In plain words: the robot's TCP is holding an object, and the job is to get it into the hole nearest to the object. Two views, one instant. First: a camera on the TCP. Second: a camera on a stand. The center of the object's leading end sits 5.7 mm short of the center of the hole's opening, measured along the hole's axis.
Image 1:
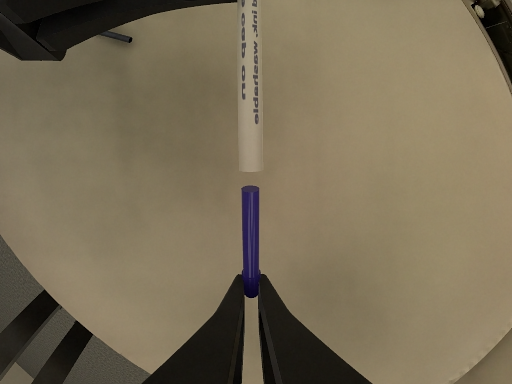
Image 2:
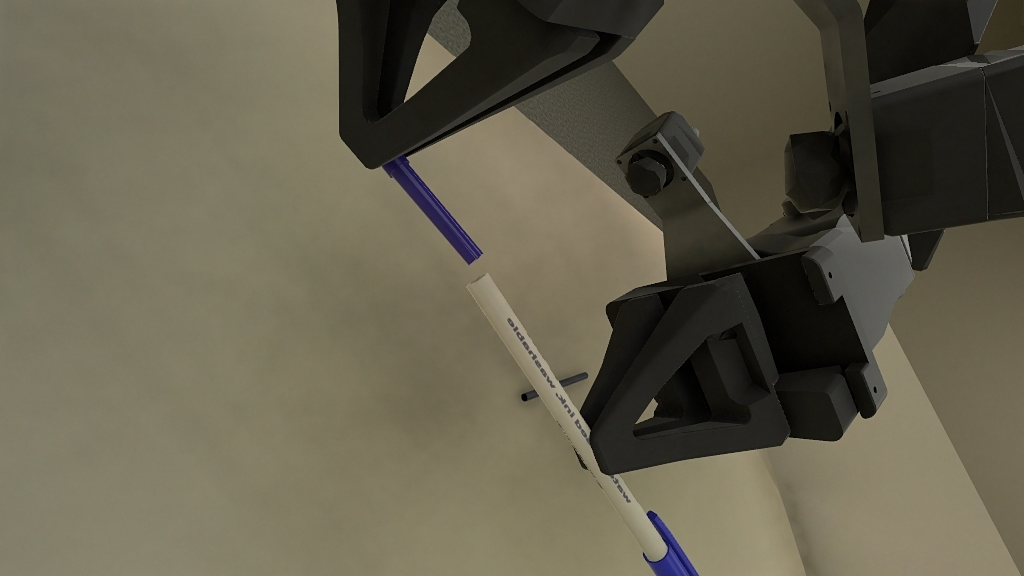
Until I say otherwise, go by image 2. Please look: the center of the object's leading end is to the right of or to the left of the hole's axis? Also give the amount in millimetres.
3.3 mm right
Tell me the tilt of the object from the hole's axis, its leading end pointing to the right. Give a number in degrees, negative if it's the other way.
7
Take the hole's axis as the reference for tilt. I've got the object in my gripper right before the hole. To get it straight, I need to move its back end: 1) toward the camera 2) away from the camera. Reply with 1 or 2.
1
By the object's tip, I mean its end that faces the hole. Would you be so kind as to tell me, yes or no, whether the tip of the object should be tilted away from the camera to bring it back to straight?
Yes
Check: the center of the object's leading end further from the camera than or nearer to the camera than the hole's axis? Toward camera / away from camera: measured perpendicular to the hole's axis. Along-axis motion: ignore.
nearer
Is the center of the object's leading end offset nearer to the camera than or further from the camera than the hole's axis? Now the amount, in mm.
2.2 mm nearer
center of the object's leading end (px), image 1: (250, 188)
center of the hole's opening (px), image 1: (251, 169)
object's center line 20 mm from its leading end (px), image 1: (250, 239)
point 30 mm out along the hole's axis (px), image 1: (252, 249)
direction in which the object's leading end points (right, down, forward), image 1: [0.00, -0.92, -0.40]
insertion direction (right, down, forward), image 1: [-0.01, -0.97, -0.25]
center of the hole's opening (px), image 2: (476, 279)
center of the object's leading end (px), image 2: (476, 259)
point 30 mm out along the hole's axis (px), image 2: (423, 199)
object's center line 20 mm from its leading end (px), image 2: (434, 210)
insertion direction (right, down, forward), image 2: [0.54, 0.83, 0.16]
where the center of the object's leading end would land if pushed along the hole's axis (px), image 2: (486, 274)
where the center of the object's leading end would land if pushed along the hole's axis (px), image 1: (250, 171)
